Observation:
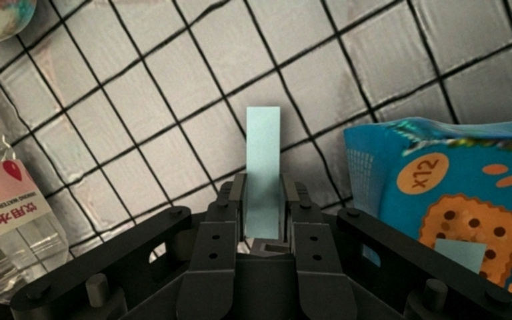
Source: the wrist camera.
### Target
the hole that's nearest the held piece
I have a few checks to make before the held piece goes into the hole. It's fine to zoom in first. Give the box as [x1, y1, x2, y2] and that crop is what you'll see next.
[170, 140, 330, 300]
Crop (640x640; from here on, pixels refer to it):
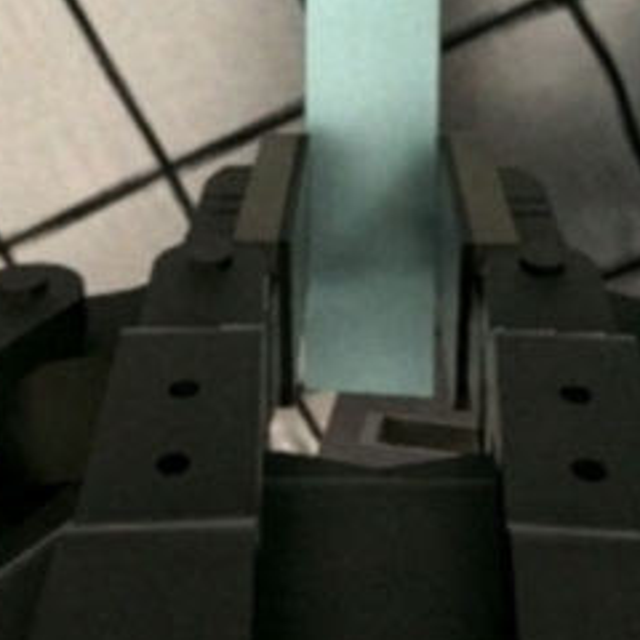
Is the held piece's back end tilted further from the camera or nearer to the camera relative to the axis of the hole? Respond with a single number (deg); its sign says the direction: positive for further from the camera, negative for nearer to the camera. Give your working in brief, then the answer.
If it were straight, the held piece would be seen about 58° from end-on
It's seen about 70° from end-on
Its back end leans 70 - 58 = 12° further from the camera, so its leading end points nearer to the camera
Answer: 12
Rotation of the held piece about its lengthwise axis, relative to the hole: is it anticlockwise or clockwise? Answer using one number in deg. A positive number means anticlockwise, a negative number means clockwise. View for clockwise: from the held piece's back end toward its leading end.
3
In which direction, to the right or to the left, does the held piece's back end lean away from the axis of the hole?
Left
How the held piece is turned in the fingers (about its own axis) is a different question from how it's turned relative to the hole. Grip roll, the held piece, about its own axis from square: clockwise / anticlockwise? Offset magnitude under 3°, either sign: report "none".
Clockwise
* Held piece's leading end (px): (369, 389)
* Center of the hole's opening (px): (454, 439)
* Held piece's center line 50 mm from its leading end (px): (372, 51)
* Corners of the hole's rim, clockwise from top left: (382, 415), (533, 435), (531, 463), (374, 442)
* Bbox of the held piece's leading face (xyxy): [303, 381, 435, 397]
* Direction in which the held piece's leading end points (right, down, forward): [-0.01, 1.00, 0.08]
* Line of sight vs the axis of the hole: 56°
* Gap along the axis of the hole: 7.8 mm
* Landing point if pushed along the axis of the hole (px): (367, 434)
